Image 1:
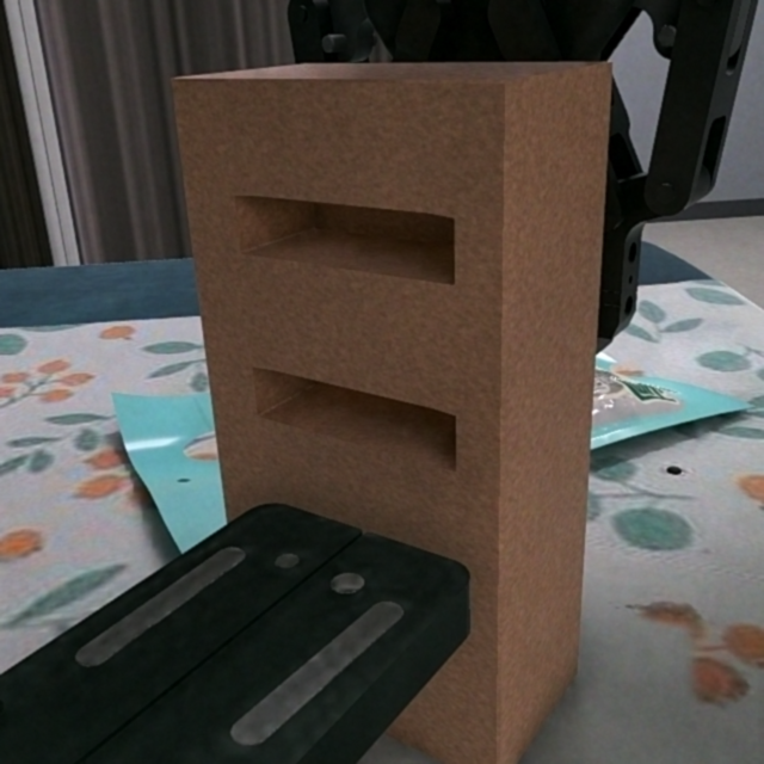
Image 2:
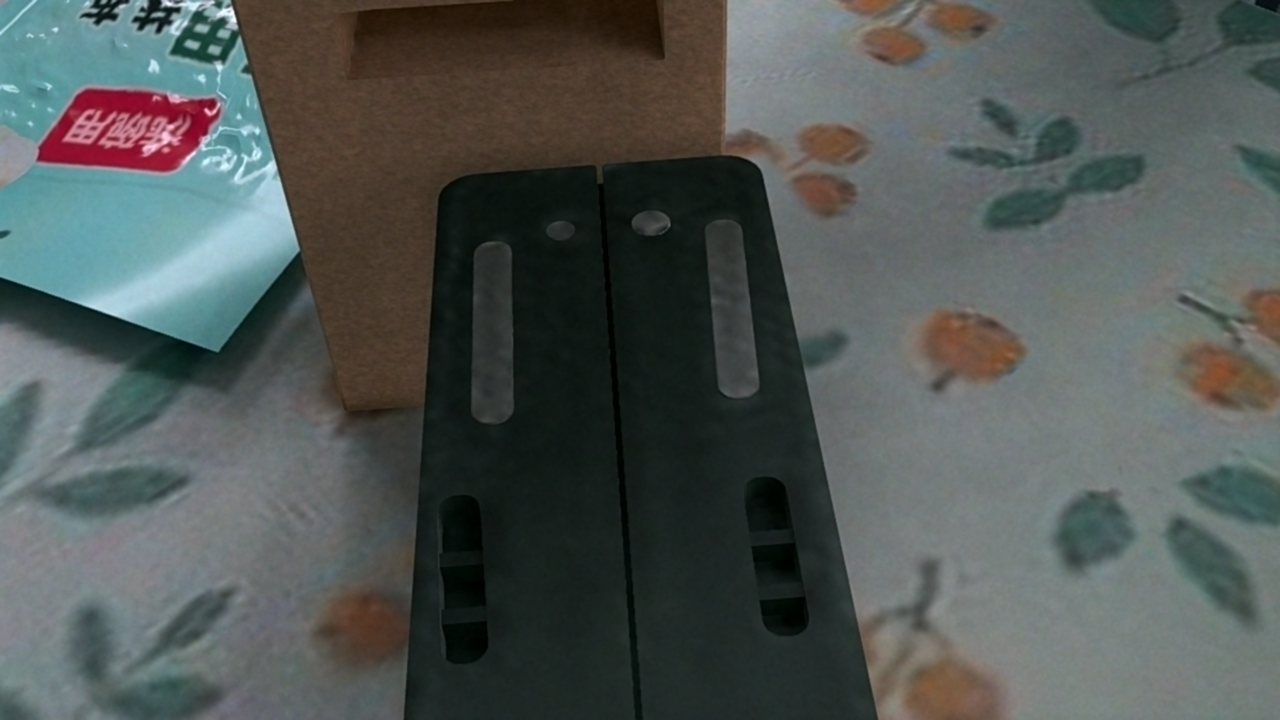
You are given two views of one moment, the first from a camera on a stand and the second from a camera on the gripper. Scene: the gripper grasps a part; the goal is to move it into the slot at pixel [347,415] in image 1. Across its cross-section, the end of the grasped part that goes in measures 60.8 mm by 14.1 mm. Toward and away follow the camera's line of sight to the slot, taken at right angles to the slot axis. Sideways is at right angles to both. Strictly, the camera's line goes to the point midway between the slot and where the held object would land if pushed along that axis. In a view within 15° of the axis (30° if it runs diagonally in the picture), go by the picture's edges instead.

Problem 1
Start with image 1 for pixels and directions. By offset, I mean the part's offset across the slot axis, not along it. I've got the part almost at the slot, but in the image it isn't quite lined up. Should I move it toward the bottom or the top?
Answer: top
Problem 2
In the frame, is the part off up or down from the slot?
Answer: down
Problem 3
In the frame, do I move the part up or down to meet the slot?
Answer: up
